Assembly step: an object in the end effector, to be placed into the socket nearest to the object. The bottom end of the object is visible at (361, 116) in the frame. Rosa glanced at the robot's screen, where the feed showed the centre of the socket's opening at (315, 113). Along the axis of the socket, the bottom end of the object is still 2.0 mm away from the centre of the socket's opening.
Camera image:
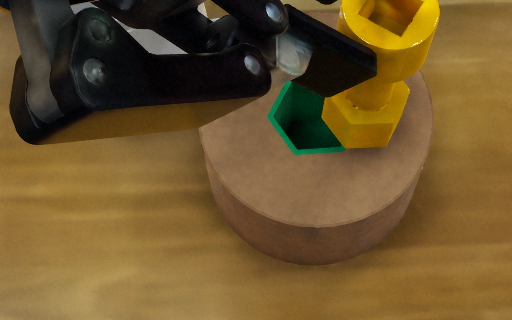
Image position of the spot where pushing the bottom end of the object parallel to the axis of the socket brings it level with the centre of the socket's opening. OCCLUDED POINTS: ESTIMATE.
(361, 118)
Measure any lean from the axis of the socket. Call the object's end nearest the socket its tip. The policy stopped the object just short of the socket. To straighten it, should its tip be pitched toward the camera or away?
Its tip should be pitched away from the camera.
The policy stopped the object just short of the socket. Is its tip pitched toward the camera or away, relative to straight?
Its tip is pitched toward the camera.
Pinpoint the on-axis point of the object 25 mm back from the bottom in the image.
(370, 80)
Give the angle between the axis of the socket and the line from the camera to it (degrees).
24
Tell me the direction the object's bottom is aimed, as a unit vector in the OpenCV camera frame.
[-0.02, 0.43, 0.90]
